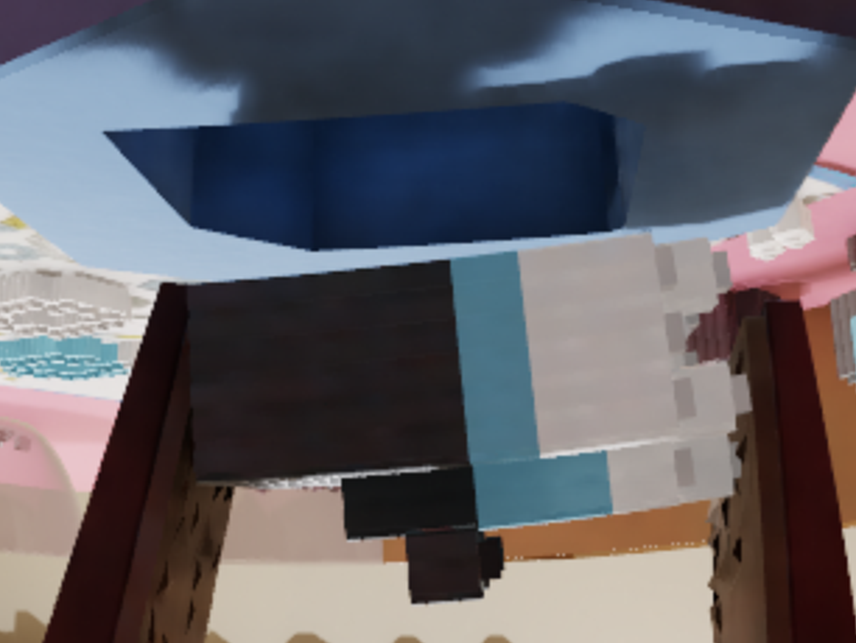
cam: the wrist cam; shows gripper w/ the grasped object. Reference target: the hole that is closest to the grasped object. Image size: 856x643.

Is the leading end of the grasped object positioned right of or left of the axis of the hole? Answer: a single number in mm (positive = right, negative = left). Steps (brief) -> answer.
Leading end at (471, 294), hole at (397, 191)
Gap along the axis ≈ 10.5 mm
Pushed straight in, it lands at (467, 195)
Its miss has a component of 70.3 px right
Scale that way ≈ 9.89 px/mm
Offset = 70.3 / 9.89 = 7.1 mm
Answer: 7.1
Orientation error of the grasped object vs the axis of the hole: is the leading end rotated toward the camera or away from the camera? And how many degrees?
Toward, 3°
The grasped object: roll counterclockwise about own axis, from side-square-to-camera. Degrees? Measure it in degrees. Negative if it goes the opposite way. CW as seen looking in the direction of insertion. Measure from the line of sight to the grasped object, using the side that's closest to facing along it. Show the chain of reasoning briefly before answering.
Across its leading end, its midline runs from (240, 317) to (705, 262)
Square to the camera, that would run from (238, 316) to (704, 264)
So it's rolled about 2° counterclockwise
Answer: 2
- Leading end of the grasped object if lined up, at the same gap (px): (399, 292)
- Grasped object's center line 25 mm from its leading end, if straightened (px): (480, 545)
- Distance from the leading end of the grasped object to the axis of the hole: 7.4 mm
